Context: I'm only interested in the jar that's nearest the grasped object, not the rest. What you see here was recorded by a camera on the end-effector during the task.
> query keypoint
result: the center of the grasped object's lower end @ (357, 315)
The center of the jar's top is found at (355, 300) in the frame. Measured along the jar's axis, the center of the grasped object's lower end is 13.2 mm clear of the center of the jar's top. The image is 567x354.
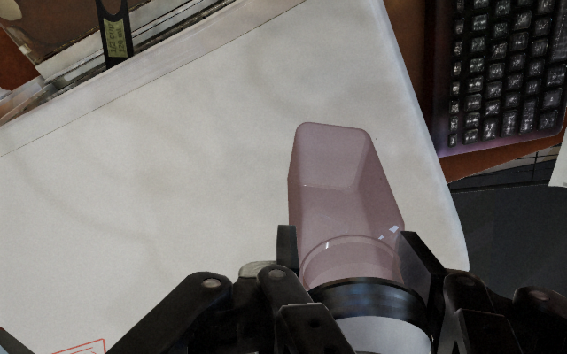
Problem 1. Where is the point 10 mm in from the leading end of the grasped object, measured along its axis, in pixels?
(360, 344)
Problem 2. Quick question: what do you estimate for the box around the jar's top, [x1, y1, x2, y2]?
[304, 263, 406, 333]
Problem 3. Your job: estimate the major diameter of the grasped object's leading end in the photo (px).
135 px
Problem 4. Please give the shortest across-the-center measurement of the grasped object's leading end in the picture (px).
71 px
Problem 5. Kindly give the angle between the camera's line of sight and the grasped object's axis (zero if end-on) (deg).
60 deg
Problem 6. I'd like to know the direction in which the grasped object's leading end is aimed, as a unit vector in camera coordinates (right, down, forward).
[0.03, -0.67, 0.74]
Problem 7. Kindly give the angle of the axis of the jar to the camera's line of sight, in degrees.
49 deg
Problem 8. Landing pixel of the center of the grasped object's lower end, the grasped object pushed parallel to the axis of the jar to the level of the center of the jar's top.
(352, 285)
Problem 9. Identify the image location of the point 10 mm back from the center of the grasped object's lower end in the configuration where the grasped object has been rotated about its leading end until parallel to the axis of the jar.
(361, 341)
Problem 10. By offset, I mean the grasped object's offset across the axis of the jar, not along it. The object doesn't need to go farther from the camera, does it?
Yes, it does.
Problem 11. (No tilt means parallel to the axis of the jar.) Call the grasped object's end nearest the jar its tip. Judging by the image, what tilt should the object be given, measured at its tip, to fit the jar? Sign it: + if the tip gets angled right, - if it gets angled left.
-2°
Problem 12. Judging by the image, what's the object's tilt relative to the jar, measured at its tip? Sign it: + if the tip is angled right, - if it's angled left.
2°
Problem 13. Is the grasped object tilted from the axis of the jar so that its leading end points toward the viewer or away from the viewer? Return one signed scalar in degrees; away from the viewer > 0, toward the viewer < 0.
-10
